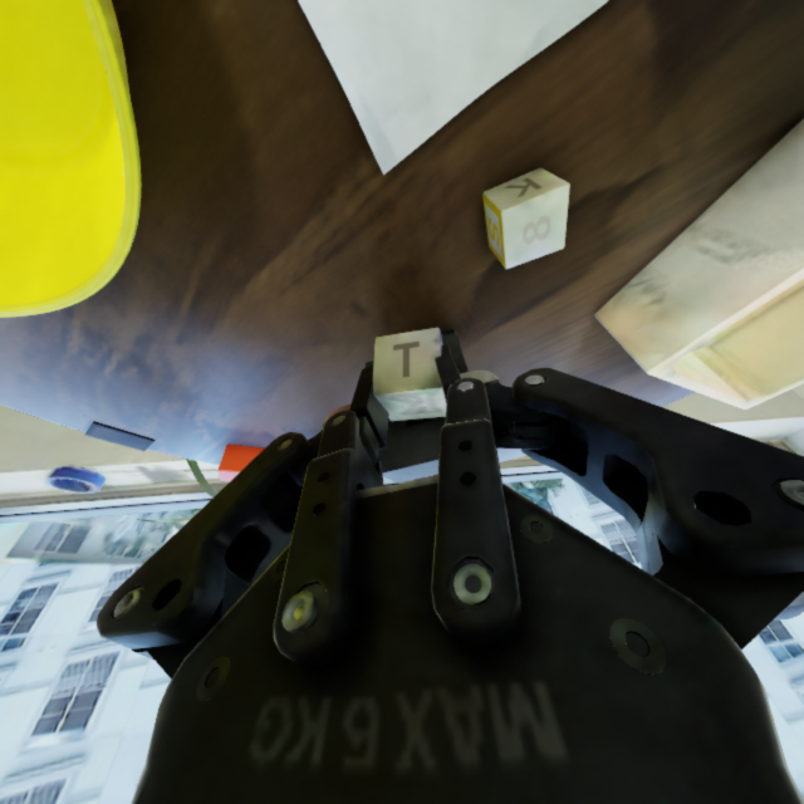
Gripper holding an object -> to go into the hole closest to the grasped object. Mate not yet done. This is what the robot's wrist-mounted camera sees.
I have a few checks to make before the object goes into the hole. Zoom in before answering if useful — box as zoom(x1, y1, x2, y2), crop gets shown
zoom(340, 310, 520, 490)
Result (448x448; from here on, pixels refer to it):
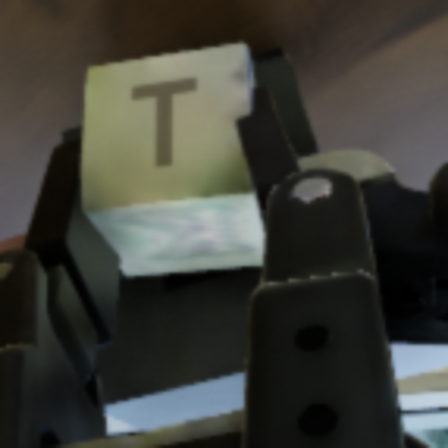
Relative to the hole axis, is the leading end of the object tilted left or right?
Left
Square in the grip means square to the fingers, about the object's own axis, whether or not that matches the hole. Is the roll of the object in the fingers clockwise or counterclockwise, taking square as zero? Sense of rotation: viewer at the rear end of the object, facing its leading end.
Clockwise
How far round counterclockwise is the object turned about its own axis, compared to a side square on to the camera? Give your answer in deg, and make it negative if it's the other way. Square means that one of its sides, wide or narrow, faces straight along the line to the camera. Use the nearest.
-19.0
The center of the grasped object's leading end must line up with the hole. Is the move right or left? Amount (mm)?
1 mm right
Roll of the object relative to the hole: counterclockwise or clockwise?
Clockwise
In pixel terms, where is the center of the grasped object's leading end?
(196, 204)
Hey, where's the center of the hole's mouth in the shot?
(207, 201)
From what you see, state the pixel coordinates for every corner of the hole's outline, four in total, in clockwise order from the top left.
(122, 157), (267, 110), (308, 252), (144, 297)
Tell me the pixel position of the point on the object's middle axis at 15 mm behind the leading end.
(180, 168)
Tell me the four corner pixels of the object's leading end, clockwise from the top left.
(128, 151), (264, 133), (273, 266), (124, 278)
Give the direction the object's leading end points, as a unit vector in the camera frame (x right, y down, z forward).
[0.25, 0.43, 0.87]
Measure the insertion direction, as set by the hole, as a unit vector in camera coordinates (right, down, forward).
[0.33, 0.39, 0.86]
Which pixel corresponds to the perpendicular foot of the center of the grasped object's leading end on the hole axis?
(200, 189)
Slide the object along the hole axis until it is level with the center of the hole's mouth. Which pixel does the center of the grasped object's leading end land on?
(203, 216)
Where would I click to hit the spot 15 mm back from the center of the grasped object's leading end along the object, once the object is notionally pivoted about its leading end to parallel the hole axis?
(174, 171)
